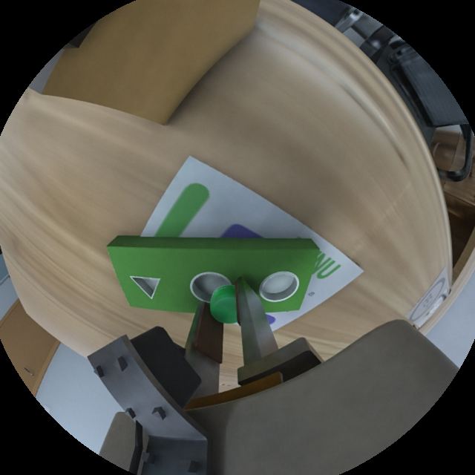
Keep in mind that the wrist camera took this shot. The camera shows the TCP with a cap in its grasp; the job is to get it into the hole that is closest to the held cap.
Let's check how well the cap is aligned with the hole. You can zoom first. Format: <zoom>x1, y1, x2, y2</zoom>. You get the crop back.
<zoom>150, 250, 260, 360</zoom>
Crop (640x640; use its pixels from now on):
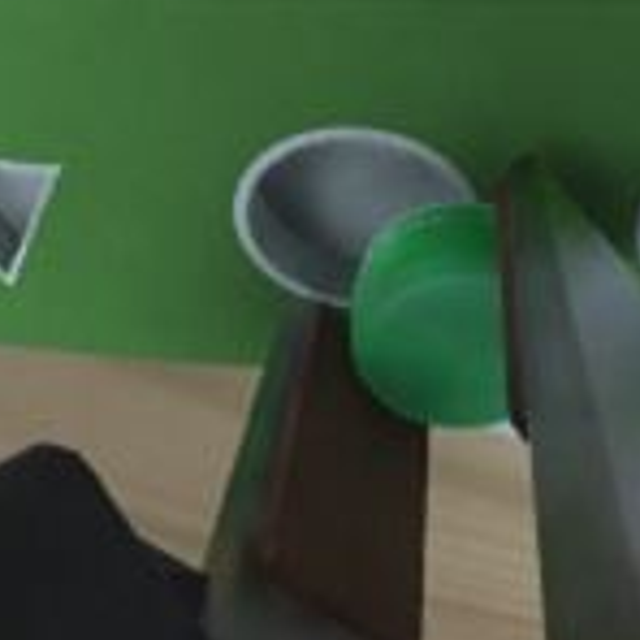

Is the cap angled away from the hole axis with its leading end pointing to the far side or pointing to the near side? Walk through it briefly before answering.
If it were straight, the cap would be seen about 47° from end-on
It's seen about 36° from end-on
Its tail end leans 47 - 36 = 11° to the near side, so its leading end points to the far side
So: Far side

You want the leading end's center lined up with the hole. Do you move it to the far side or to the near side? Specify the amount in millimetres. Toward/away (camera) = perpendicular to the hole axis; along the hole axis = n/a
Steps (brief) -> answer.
Leading end at (461, 287), hole at (357, 225)
Gap along the axis ≈ 3.4 mm
Pushed straight in, it lands at (461, 270)
Its miss has a component of 40.0 px to the far side
Scale that way ≈ 4.99 px/mm
Offset = 40.0 / 4.99 = 8.0 mm
So: 8.0 mm to the near side

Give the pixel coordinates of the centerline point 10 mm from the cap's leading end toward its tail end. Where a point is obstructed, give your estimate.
(463, 330)

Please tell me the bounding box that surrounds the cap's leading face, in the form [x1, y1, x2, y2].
[358, 200, 564, 364]

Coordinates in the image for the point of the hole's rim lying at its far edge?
(357, 300)

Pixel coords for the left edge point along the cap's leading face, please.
(358, 282)

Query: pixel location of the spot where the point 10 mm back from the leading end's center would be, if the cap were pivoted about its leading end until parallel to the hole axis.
(462, 340)
